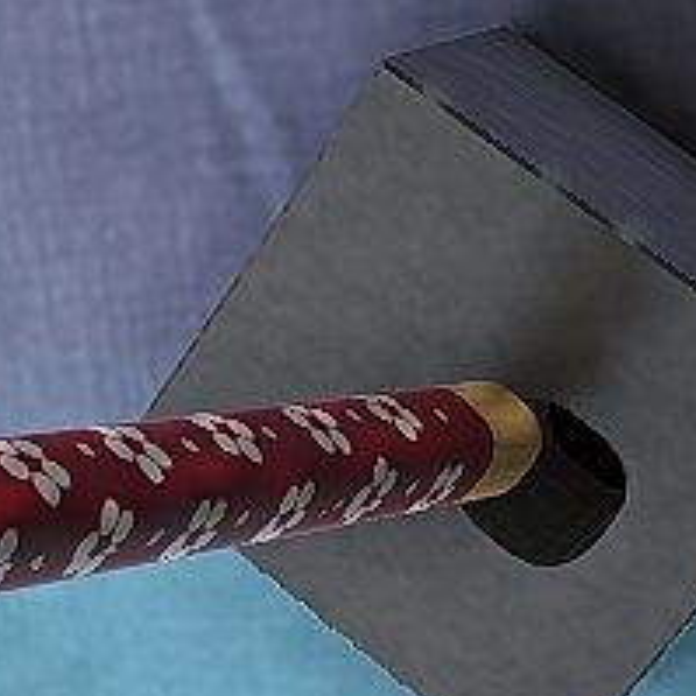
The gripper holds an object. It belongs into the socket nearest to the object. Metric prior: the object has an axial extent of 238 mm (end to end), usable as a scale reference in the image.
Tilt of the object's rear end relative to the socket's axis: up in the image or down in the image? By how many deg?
Up, 7°
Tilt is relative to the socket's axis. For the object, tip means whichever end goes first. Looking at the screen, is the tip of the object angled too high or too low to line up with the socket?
Too low
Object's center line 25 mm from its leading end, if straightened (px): (381, 516)
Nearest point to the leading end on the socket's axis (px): (527, 493)
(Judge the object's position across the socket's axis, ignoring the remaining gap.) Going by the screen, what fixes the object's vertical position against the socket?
Bring it lower
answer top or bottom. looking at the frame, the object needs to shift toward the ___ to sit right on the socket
bottom
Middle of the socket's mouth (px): (539, 483)
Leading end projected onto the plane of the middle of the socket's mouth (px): (506, 428)
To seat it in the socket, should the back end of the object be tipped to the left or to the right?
right
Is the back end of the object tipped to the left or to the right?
left
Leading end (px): (494, 437)
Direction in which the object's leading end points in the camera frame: [0.63, -0.07, 0.77]
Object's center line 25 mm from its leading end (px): (332, 463)
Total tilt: 11°
